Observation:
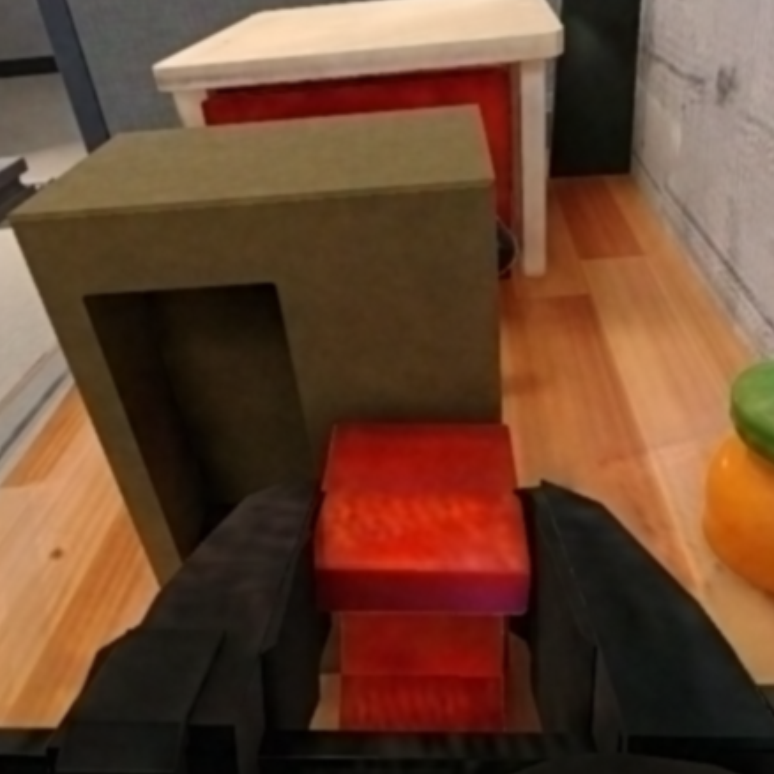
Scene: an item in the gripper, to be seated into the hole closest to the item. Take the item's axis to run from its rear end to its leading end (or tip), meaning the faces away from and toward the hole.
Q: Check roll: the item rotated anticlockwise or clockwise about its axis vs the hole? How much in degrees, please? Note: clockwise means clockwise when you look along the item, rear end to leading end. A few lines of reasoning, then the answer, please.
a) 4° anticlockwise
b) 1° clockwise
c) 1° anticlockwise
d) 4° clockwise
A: Across its leading end, its midline runs from [345, 547] to [499, 548]
Matched to the hole, that would run from [345, 551] to [499, 544]
So it's rolled about 4° clockwise
=> d
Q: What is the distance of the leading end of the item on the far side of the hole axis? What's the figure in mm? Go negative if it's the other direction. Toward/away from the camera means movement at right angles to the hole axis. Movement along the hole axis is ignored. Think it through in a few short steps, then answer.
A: Leading end at [422, 547], hole at [224, 447]
Gap along the axis ≈ 1.1 mm
Pushed straight in, it lands at [422, 543]
Its miss has a component of 64.6 px further from the camera
Scale that way ≈ 4.06 px/mm
Offset = 64.6 / 4.06 = 15.9 mm
=> +15.9
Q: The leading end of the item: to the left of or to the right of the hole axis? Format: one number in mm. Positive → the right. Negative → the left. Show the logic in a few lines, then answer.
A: Leading end at [422, 547], hole at [224, 447]
Gap along the axis ≈ 1.1 mm
Pushed straight in, it lands at [422, 543]
Its miss has a component of 211.8 px to the right
Scale that way ≈ 5.62 px/mm
Offset = 211.8 / 5.62 = 37.7 mm
=> +37.7
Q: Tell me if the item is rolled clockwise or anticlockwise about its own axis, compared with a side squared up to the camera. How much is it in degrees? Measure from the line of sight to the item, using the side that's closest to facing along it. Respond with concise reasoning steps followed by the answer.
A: Across its leading end, its midline runs from [345, 547] to [499, 548]
Square to the camera, that would run from [345, 546] to [499, 549]
So it's rolled about 1° anticlockwise
=> anticlockwise, 1°
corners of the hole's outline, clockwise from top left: [80, 295], [275, 282], [335, 565], [185, 572]
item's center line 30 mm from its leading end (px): [420, 708]
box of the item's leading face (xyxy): [334, 419, 509, 648]
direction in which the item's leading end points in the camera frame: [0.02, -0.52, 0.86]
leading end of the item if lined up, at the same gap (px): [222, 451]
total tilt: 0°
